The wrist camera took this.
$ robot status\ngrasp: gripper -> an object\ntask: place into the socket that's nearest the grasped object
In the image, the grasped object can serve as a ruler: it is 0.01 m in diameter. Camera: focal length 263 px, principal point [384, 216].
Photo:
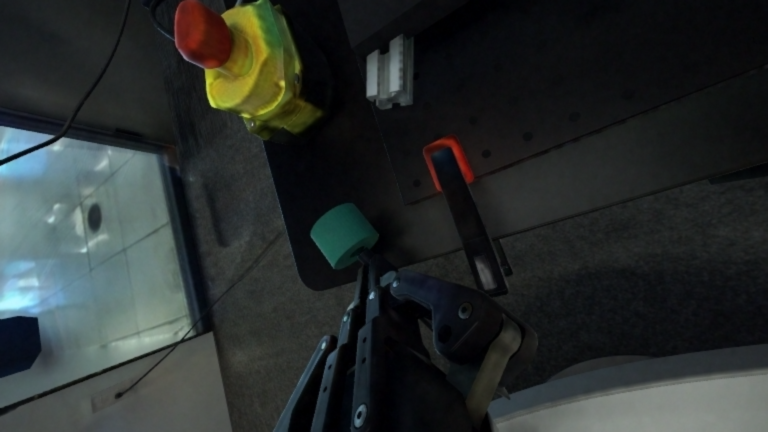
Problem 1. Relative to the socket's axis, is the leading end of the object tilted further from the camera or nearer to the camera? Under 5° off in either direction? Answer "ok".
Nearer
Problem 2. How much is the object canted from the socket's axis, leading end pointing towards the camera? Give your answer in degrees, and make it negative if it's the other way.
16.4
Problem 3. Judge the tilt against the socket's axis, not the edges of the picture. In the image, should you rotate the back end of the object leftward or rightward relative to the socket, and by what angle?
Leftward, 7.5°
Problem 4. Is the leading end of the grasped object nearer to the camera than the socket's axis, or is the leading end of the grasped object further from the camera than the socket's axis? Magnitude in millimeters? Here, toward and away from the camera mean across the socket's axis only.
Can't tell exactly from this view: probably between 7 mm nearer and 4 mm further. A closer look or another angle would help.
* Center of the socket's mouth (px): [357, 251]
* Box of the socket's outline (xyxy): [349, 246, 364, 257]
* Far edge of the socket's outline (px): [358, 253]
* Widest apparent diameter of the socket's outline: 18 px
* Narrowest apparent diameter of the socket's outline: 5 px
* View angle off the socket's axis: 75.1°
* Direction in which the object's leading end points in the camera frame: [-0.71, -0.70, 0.00]
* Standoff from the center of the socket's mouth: 2 mm
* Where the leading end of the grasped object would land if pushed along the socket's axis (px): [360, 249]
